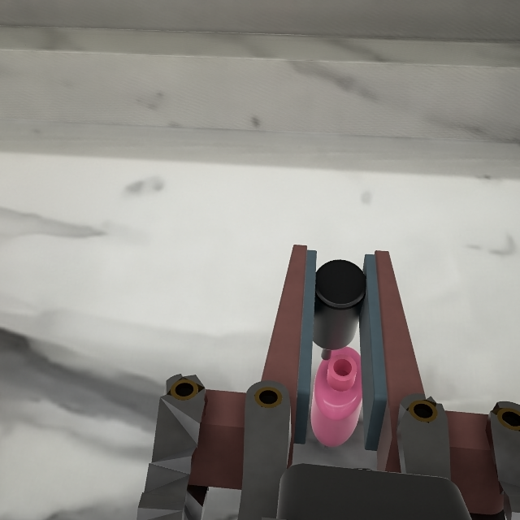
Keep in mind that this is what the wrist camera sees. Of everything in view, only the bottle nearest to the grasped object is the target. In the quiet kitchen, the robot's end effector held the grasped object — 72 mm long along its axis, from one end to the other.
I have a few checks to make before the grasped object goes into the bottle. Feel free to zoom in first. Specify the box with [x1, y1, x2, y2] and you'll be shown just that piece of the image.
[250, 280, 360, 390]
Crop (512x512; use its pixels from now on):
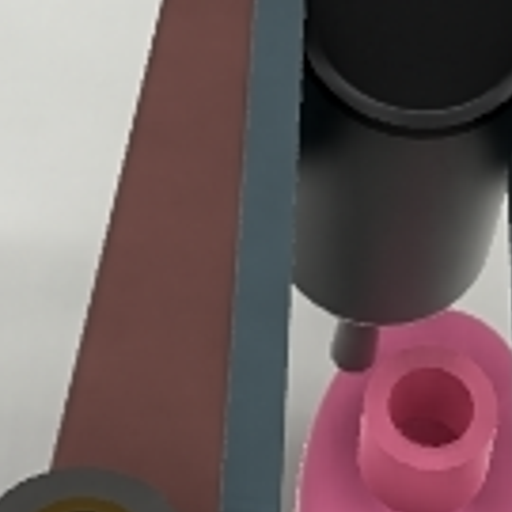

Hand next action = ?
Swing the grasped object's tail end 7° away from the camera, pivoting on its lower end. Shift the grasped object 7.0 mm right and 3.5 mm towards the camera. Then slide it straight in.
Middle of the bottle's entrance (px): (430, 406)
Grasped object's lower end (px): (353, 350)
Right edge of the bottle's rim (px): (474, 413)
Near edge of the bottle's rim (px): (425, 447)
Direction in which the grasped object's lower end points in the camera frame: [0.04, 0.43, 0.90]
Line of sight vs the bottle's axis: 24°

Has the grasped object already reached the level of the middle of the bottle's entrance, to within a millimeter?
Yes
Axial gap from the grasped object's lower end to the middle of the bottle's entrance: 1.0 mm
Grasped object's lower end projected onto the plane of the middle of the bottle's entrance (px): (353, 355)
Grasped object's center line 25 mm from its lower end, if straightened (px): (368, 215)
